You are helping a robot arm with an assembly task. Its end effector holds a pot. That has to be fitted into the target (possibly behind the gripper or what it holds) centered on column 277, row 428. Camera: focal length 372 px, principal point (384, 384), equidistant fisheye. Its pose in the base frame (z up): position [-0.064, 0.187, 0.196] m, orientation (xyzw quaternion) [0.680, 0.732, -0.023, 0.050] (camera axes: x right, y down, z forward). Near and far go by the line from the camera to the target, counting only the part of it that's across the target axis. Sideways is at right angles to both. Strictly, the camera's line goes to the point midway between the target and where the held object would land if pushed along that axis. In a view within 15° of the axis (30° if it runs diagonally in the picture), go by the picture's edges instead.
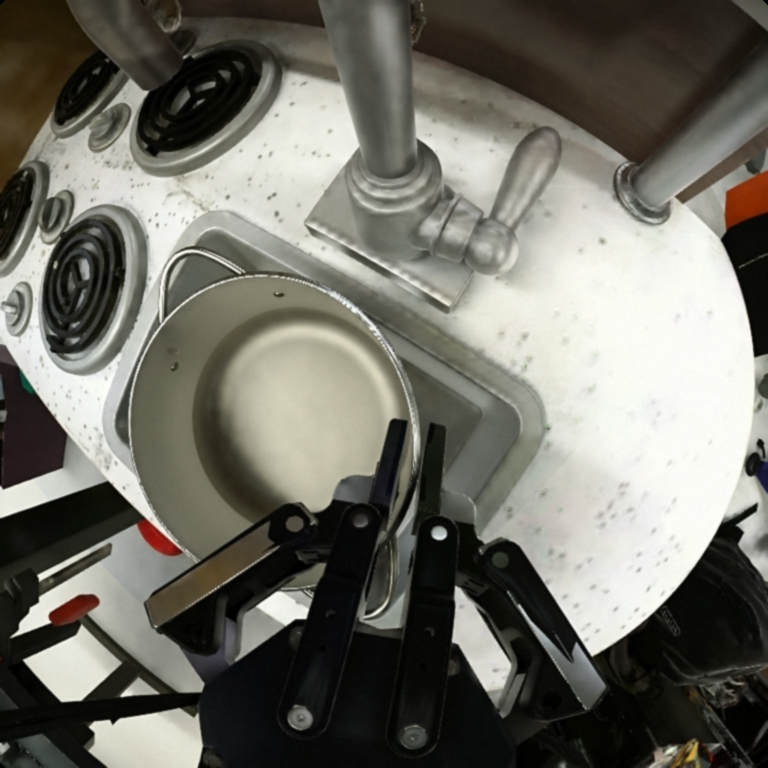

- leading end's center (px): (300, 423)
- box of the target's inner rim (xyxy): [110, 222, 531, 626]
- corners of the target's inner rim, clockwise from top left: (206, 222), (531, 417), (374, 626), (110, 429)
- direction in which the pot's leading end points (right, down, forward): [0.12, -0.01, 0.99]
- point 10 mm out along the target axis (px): (270, 431)
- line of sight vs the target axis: 24°
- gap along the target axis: 5.3 mm
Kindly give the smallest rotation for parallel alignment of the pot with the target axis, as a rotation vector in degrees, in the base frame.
[-1, 1, 0]
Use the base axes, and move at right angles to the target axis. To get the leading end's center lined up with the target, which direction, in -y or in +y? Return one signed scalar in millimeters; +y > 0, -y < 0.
-15.0
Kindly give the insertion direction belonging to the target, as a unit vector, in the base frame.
[0.00, 0.00, -1.00]
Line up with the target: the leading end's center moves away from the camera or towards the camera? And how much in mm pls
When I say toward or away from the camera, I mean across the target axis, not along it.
away, 16.0 mm
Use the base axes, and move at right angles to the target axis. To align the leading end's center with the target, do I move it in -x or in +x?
+x
